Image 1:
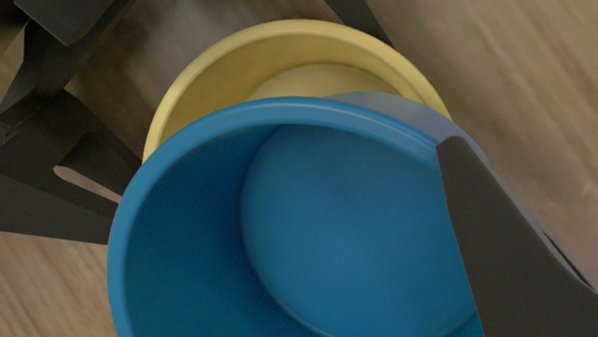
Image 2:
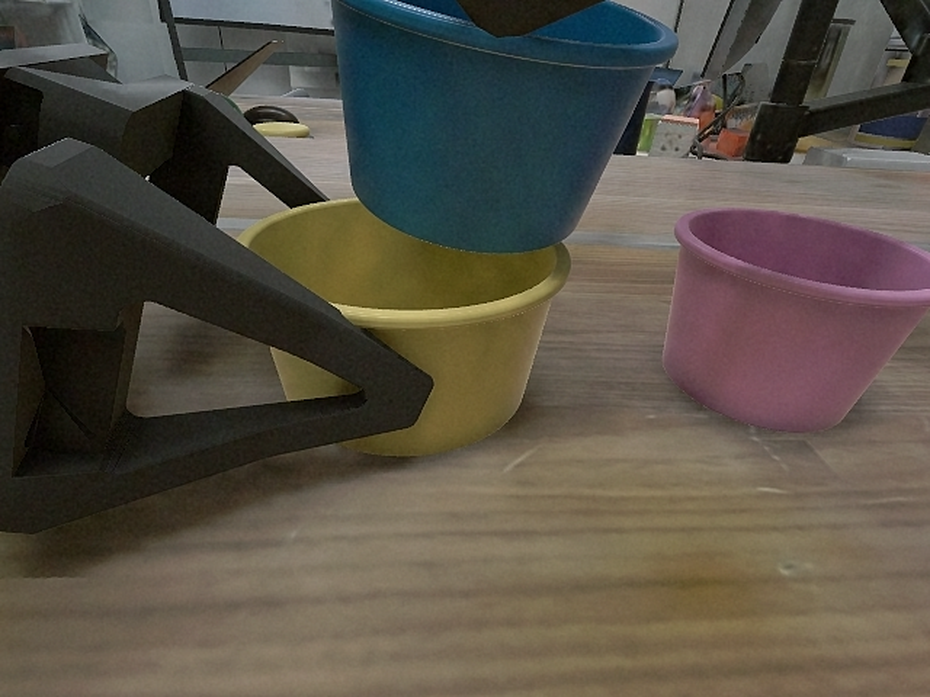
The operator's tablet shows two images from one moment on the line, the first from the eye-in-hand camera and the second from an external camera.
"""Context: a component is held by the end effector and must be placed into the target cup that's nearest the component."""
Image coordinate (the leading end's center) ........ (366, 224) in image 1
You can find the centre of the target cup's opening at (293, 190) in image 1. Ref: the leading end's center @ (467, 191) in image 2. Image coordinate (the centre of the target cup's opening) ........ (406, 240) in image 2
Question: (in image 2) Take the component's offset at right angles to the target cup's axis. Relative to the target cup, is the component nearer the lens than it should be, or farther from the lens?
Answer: Farther
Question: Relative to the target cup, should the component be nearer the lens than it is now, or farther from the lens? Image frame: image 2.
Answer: Nearer
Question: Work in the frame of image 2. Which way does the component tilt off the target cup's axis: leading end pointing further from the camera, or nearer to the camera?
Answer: further
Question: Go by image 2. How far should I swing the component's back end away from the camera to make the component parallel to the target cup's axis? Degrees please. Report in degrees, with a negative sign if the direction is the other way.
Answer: 11.5
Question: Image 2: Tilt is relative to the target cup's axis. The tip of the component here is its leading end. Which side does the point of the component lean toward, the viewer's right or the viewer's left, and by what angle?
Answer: The viewer's left, 5.8°
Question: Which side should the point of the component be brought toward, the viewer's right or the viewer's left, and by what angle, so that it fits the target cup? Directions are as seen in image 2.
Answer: The viewer's right, 5.8°
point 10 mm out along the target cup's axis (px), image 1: (284, 196)
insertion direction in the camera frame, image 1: [0.22, -0.11, 0.97]
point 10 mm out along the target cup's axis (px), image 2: (406, 204)
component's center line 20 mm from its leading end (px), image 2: (480, 121)
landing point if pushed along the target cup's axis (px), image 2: (465, 227)
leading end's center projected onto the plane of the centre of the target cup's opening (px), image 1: (371, 216)
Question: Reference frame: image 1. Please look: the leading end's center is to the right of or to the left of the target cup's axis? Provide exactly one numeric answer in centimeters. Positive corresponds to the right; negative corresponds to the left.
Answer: 2.10
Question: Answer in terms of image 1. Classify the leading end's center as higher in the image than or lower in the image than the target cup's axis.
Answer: lower
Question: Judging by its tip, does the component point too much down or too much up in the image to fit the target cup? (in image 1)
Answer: up
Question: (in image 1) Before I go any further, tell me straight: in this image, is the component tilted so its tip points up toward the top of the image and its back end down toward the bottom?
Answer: Yes
